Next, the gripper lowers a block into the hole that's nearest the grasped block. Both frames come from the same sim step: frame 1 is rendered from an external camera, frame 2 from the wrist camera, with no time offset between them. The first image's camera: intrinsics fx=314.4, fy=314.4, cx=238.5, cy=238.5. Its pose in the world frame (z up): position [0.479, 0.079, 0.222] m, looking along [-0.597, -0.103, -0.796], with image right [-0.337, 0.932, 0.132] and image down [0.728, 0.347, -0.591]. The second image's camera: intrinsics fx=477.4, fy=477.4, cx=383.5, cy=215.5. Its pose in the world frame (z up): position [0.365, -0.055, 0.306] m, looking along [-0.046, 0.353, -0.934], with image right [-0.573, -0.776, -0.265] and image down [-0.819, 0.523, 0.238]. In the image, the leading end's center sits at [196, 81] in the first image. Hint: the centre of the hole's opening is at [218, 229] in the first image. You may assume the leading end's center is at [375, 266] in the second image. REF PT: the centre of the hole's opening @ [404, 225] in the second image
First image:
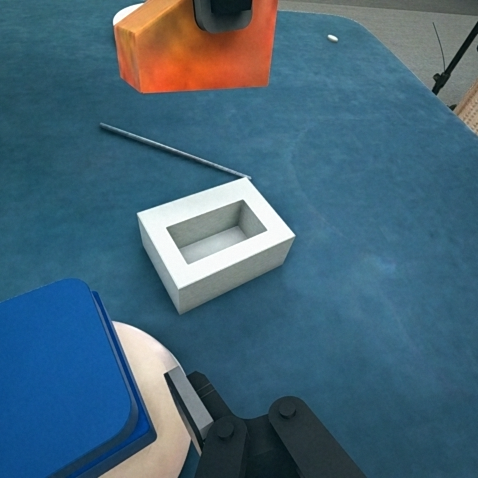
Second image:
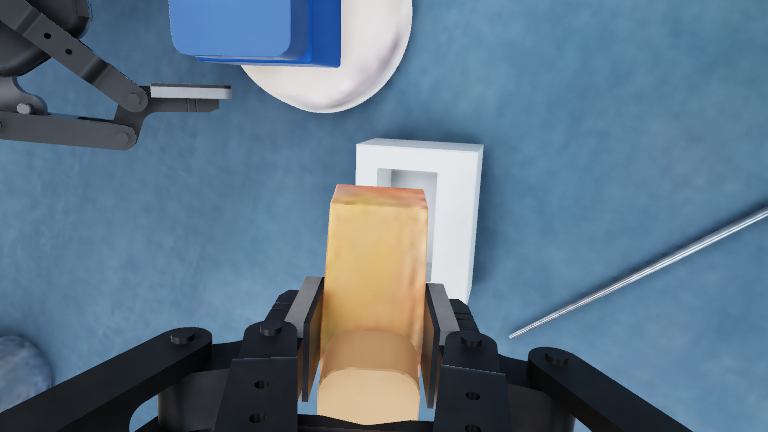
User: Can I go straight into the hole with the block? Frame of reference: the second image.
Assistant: No. Tilt the block's back end 15 degrees to the left and 6 degrees toward the top of the picture, pivoting on its leading end. Turn it 2 degrees anticlockwise, as seen from its back end. Move the block 13 mm to the left and 14 mm toward the bottom of the picture. Then push it straight in.
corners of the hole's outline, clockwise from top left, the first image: [165, 227], [243, 199], [268, 230], [187, 265]
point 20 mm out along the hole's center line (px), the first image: [220, 211]
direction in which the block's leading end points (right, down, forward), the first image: [-0.07, 0.79, 0.61]
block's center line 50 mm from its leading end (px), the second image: [371, 348]
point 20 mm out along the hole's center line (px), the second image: [396, 235]
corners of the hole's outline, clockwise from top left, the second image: [377, 167], [437, 172], [430, 282], [374, 274]
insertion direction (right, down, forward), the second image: [0.26, -0.24, 0.93]
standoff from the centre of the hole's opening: 106 mm
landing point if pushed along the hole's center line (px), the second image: [427, 204]
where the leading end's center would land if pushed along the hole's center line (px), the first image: [192, 223]
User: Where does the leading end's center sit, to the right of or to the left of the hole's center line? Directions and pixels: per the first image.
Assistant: left
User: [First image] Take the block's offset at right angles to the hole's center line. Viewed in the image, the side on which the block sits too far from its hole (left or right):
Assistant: Left
